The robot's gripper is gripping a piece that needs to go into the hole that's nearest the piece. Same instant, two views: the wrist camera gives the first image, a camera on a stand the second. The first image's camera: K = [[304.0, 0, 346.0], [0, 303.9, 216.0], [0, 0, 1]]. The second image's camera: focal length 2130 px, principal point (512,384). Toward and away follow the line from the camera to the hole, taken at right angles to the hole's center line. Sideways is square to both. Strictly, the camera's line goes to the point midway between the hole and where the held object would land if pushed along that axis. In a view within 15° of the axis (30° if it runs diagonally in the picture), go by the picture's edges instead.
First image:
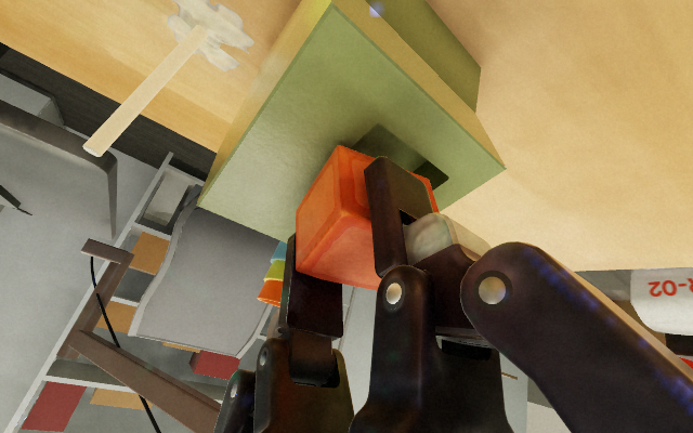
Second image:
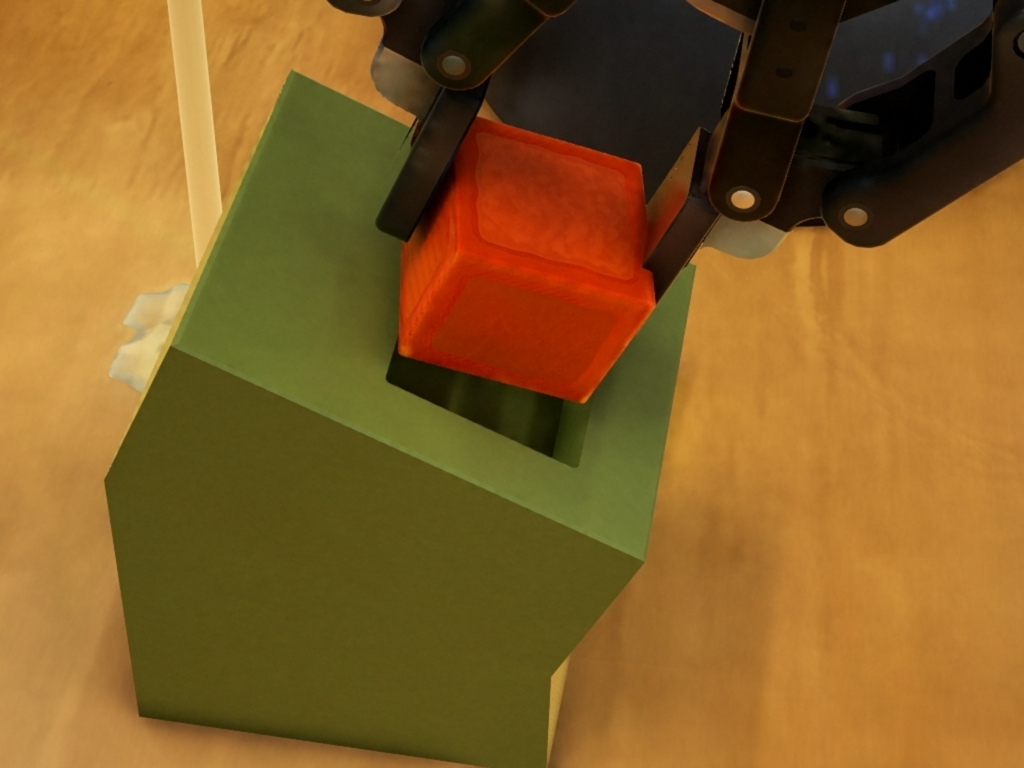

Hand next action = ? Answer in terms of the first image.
Swing the piece's back end 3 deg towards the camera, pivoting on its leading end. Roll it 12 deg clockwise, as seen from its back end. Shift the piece 8 mm right. Then push it straight in.
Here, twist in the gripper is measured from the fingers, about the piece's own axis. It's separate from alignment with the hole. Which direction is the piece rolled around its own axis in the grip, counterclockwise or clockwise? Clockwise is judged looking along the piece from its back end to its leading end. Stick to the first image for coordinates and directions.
Counterclockwise
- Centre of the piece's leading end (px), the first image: (359,195)
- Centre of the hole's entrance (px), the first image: (378,183)
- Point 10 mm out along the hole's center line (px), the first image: (381,202)
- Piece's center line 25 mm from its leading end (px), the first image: (365,251)
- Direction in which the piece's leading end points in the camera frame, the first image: [-0.05, -0.78, 0.62]
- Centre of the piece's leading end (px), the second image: (491,303)
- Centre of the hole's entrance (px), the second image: (500,353)
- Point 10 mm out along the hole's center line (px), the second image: (523,318)
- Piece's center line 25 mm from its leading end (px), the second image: (546,216)
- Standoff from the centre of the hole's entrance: 5 mm
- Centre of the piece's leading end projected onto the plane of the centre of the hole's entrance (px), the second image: (480,321)
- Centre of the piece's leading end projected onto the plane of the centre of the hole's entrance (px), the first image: (358,185)
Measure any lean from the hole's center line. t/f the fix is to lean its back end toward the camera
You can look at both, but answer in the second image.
false
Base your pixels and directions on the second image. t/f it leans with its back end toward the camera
true
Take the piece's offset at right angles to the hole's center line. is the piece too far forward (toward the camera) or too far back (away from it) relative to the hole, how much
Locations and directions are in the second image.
too far back, 4 mm
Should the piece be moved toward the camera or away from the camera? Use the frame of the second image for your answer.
toward the camera
